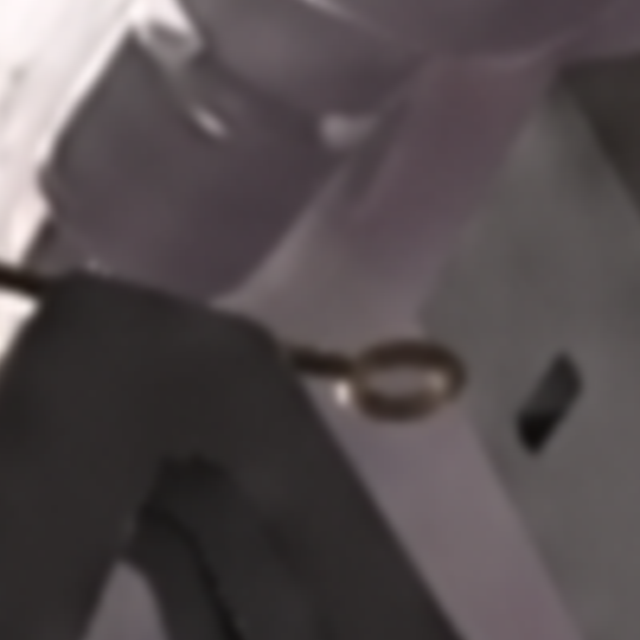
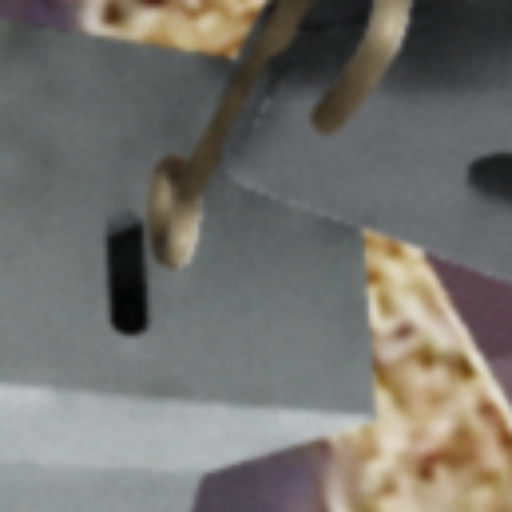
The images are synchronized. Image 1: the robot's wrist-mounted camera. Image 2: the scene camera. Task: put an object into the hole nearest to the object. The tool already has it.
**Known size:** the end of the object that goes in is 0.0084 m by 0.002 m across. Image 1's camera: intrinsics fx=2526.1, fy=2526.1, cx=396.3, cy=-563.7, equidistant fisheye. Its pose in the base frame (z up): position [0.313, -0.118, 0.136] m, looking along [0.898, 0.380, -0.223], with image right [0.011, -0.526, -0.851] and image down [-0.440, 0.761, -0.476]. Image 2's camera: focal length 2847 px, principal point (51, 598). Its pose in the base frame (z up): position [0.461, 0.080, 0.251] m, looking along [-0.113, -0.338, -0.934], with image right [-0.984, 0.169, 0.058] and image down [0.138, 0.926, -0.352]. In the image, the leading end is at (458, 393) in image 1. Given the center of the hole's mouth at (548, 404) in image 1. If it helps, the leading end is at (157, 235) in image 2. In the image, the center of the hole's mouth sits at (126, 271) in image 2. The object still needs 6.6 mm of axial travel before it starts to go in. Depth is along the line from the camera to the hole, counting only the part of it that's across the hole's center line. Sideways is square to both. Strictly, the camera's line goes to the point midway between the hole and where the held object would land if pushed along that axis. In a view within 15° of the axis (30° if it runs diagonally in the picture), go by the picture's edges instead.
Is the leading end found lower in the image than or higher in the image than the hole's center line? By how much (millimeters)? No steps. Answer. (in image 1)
Higher, 1.9 mm

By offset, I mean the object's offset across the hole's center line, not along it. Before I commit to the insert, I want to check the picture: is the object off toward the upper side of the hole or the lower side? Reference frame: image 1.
It's off toward the upper side in the picture.

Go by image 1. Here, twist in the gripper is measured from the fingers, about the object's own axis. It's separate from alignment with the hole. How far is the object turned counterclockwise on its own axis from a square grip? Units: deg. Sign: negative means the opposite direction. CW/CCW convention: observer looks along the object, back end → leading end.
-1

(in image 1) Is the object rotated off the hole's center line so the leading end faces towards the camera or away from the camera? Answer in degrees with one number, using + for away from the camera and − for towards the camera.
-1

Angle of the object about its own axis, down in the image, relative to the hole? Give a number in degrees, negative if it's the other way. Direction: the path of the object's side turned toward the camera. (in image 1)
1
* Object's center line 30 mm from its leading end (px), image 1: (28, 294)
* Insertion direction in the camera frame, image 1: [0.86, 0.03, 0.51]
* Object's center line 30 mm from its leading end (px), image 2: (282, 39)
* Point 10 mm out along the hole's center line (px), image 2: (204, 238)
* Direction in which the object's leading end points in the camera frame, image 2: [-0.23, 0.29, 0.93]
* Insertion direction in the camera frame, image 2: [-0.54, 0.14, 0.83]
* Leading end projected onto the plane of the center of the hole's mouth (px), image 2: (107, 257)
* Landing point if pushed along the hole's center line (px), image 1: (542, 376)
